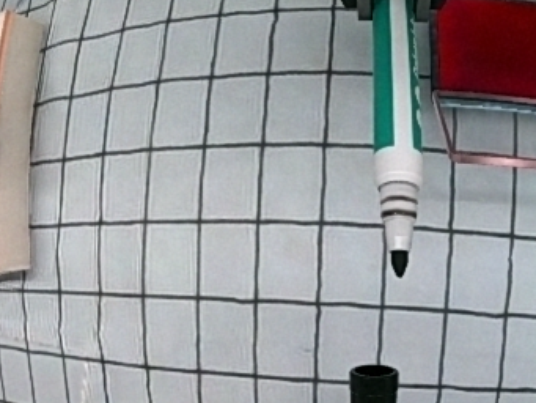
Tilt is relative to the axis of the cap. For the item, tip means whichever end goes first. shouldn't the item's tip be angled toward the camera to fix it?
no
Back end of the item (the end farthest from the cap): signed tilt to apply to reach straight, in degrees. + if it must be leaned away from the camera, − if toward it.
-16.4°
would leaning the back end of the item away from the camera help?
no
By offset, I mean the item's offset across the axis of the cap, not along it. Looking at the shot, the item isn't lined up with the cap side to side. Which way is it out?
Right
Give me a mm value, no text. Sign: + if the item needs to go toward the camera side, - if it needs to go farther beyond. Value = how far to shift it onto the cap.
-3.4
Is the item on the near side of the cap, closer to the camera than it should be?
Yes
